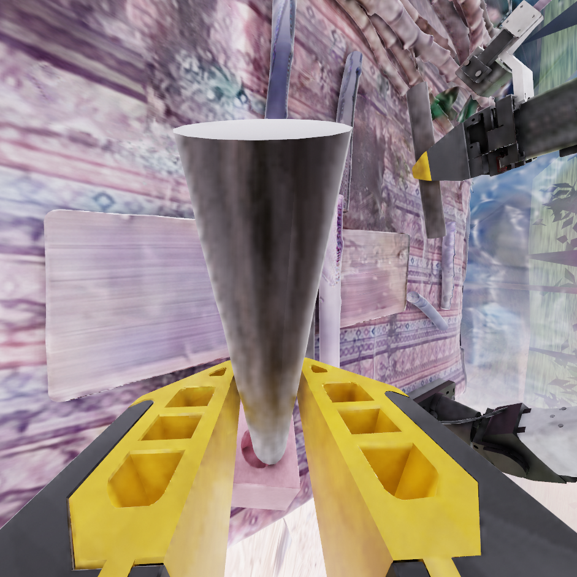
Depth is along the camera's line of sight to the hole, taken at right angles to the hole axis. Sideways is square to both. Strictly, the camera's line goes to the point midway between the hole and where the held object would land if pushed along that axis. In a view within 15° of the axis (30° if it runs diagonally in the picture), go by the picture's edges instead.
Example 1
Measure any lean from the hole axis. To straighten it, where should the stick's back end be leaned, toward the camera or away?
It should be leaned away from the camera.
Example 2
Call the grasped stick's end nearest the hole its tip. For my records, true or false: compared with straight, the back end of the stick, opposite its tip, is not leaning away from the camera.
True
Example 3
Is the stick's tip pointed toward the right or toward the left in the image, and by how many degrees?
Toward the right, 6°
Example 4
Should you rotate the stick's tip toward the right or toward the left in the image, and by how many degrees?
Toward the left, 6°
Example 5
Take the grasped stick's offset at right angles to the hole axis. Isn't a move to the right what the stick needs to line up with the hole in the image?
No
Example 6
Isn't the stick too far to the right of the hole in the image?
Yes
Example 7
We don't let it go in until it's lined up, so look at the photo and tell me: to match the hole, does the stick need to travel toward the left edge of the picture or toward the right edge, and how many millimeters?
Toward the left edge, 5.6 mm
